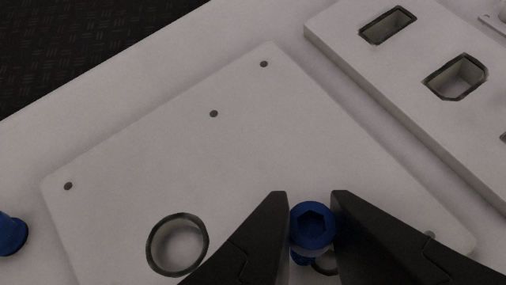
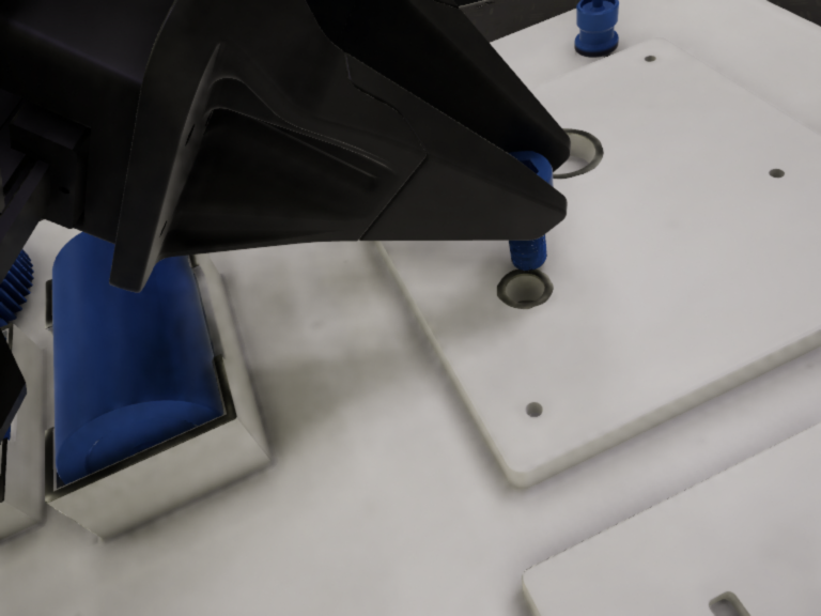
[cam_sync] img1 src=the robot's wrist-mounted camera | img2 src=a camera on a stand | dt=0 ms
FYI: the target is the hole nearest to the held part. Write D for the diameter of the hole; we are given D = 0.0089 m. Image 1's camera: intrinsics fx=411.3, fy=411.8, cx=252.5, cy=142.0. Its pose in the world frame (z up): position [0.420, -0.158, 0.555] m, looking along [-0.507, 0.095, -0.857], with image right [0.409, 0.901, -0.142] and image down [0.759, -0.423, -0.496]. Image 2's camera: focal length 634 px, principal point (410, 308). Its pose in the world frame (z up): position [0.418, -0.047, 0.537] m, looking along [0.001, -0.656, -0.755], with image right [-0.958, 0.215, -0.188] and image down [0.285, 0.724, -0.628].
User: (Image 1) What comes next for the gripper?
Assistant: Tilt the held part's upper end 6 deg left, pivoting on its leading end. Move the held part 7.5 mm right. Then slide it straight in.
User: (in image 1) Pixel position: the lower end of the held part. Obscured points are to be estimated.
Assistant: (303, 252)
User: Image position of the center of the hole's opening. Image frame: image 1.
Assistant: (327, 255)
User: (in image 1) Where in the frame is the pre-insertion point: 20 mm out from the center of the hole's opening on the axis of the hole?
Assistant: (328, 235)
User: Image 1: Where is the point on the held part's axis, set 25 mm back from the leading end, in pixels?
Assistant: (310, 227)
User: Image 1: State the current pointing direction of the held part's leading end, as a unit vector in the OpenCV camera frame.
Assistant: [0.03, 0.49, 0.87]
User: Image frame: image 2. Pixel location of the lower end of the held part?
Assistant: (529, 257)
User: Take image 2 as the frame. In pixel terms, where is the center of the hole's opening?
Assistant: (524, 287)
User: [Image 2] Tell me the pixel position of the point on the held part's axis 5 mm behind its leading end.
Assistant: (527, 244)
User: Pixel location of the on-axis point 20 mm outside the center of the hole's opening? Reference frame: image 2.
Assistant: (519, 224)
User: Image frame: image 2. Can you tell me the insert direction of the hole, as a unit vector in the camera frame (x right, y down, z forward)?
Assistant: [0.19, 0.63, 0.75]
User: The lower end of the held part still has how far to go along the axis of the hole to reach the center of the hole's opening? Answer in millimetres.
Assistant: 2.3 mm
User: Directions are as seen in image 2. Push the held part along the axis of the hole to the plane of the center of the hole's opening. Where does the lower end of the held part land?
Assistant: (529, 264)
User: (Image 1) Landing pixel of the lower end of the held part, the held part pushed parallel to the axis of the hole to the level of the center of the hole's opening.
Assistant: (303, 254)
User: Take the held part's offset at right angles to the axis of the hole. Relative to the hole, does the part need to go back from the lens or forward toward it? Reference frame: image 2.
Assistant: Forward toward the lens, 7.3 mm.
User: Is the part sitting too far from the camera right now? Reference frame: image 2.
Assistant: Yes
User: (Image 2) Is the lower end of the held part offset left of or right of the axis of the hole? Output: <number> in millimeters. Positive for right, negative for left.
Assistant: 1.5
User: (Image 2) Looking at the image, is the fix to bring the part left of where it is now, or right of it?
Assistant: The fix is to bring it left.
